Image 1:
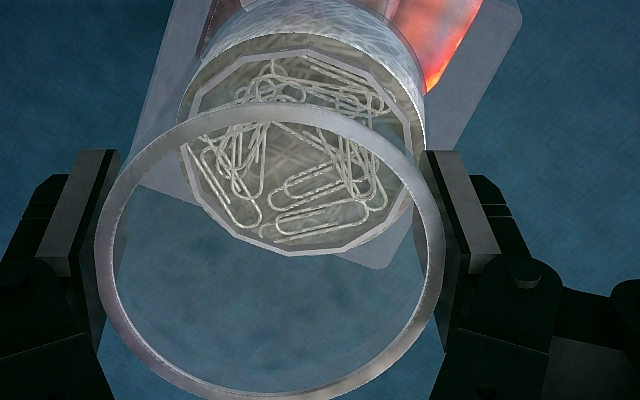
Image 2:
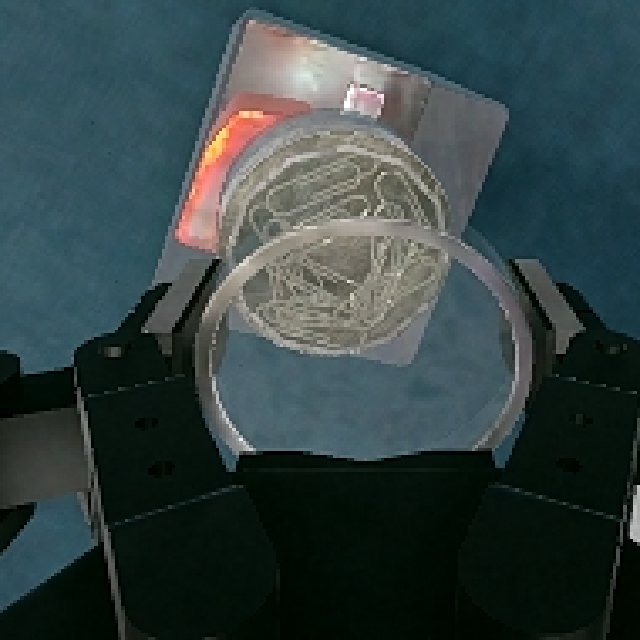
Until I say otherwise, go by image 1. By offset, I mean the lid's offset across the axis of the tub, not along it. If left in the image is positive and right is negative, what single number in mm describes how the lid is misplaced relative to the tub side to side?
+0.9 mm
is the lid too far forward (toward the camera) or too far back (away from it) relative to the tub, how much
too far forward, 2.7 mm
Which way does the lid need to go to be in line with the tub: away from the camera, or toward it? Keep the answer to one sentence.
It needs to go away from the camera.
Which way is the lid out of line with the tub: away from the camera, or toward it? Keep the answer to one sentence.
It is out of line toward the camera.
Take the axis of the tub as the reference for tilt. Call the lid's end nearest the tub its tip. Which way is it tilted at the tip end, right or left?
left
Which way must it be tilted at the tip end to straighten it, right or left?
right
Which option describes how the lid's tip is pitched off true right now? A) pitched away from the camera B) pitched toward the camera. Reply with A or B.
A
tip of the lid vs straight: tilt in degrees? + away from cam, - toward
+8°
